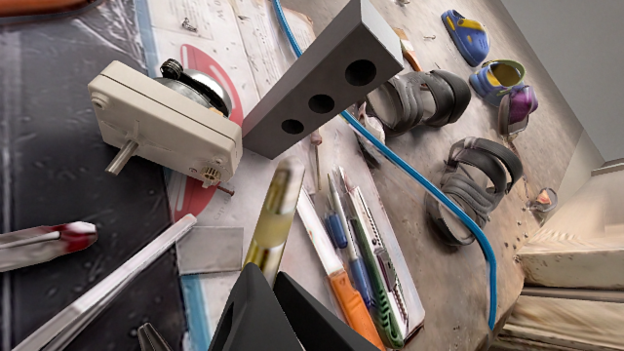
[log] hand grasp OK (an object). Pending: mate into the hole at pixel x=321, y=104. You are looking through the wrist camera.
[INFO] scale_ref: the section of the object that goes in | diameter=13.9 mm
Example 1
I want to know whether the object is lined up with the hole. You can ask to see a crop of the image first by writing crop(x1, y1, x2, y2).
crop(220, 20, 480, 280)
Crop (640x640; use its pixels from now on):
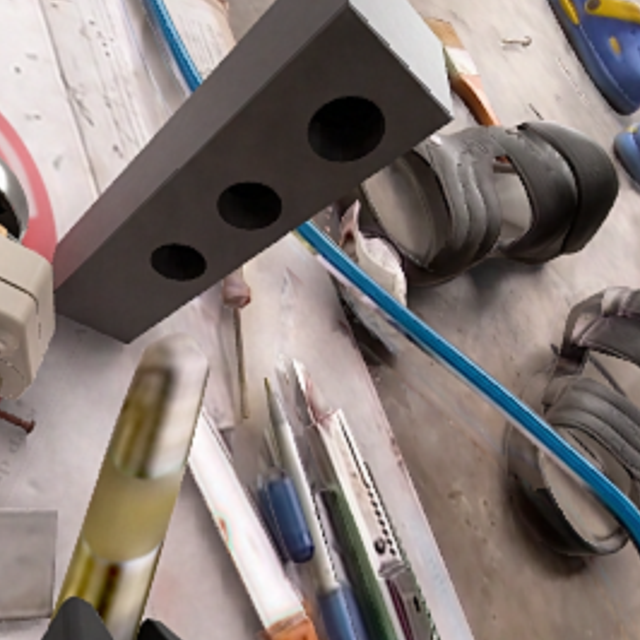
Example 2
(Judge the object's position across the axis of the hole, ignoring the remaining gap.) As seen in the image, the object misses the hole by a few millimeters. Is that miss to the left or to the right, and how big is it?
To the left, 12 mm
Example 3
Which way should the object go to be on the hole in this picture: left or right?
right
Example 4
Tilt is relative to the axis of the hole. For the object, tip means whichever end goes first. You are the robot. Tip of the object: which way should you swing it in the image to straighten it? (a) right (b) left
b
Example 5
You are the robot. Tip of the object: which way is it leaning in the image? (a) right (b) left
a
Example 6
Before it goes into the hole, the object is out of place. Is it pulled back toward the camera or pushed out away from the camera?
Pulled back
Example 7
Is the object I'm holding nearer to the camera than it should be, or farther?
It's nearer than it should be.
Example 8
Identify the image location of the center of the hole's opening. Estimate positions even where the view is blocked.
x=249, y=207
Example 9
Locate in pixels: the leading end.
x=183, y=339
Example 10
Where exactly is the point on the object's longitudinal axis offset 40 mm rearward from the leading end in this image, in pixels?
x=122, y=536
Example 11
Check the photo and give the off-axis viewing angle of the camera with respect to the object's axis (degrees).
61 degrees
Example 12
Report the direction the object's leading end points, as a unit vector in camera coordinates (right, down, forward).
[0.22, -0.87, 0.44]
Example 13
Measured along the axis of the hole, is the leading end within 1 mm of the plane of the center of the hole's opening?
no
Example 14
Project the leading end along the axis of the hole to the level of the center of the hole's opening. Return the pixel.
x=202, y=182
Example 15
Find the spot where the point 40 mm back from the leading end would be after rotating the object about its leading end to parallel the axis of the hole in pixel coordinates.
x=158, y=541
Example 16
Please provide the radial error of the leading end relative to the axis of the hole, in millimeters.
14 mm
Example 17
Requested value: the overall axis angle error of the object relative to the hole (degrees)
9 degrees
